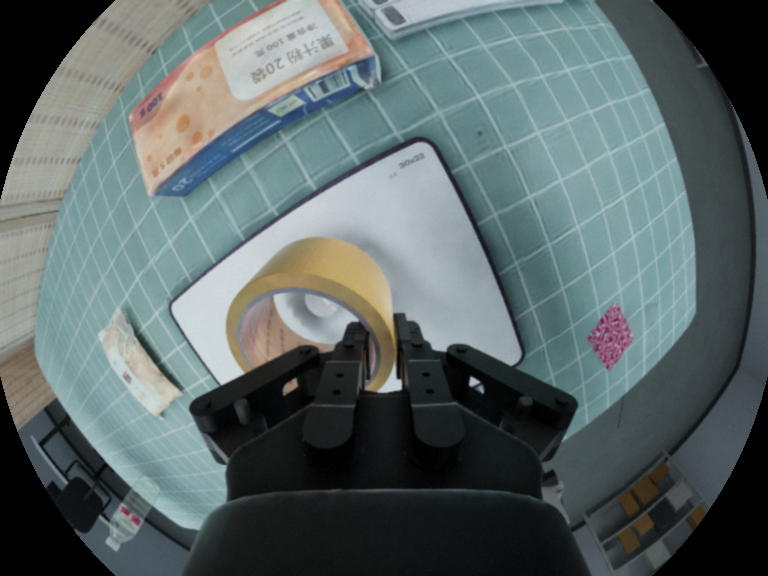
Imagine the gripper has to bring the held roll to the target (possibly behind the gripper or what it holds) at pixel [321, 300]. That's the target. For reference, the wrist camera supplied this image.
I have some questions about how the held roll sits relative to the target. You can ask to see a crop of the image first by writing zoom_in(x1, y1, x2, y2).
zoom_in(210, 210, 400, 400)
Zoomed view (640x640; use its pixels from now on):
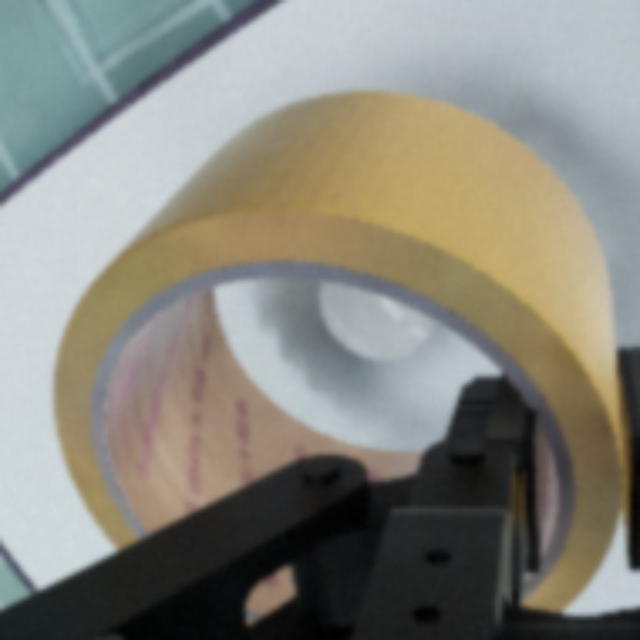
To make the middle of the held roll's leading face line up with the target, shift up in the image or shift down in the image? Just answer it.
down
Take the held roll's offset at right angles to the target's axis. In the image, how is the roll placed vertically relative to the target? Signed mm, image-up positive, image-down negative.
+5.3 mm
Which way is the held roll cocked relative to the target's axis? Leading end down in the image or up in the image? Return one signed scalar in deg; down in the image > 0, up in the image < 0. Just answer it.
-11
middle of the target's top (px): (375, 305)
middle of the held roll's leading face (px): (382, 310)
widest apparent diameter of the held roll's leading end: 448 px
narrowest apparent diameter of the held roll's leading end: 384 px
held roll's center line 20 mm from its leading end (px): (364, 362)
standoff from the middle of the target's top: 18.3 mm
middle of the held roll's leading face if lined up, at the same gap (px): (357, 333)
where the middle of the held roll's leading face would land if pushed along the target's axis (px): (399, 283)
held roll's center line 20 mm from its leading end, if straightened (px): (360, 345)
